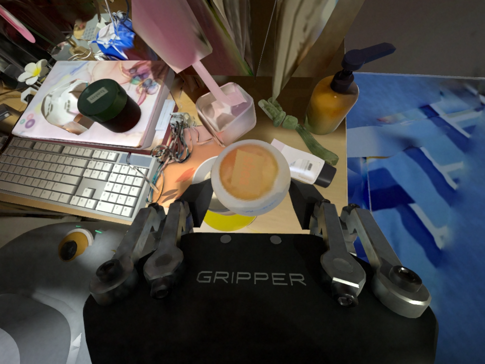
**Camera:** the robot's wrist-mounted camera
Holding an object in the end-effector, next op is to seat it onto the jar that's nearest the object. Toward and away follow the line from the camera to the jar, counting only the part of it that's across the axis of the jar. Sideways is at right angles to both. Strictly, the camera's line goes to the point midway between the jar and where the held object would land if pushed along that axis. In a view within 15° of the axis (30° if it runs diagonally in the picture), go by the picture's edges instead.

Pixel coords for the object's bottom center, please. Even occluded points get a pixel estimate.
(250,179)

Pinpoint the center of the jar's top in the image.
(219,181)

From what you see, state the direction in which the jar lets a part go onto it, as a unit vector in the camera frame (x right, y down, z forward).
[0.12, 0.28, 0.95]

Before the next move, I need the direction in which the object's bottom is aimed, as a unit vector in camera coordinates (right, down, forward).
[0.05, 0.27, 0.96]

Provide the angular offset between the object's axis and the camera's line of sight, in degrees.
16°

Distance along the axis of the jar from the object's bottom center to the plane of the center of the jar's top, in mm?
Hard to tell from this far: roughly 9 to 27 mm. A closer look would help.

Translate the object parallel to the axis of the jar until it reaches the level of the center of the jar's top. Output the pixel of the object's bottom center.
(251,183)

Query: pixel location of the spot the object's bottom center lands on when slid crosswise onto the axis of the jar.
(215,178)

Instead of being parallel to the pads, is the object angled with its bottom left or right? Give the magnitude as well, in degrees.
0°

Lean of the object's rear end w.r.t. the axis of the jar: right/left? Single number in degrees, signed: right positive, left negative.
3

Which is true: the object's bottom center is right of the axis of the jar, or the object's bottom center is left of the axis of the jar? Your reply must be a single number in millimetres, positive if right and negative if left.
28

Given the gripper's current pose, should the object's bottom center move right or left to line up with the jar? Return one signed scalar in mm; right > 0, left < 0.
-28

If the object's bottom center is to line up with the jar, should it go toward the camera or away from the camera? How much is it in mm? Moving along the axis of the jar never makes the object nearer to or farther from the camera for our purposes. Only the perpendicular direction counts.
Away, 20 mm

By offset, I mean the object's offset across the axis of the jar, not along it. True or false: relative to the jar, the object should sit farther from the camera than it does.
True
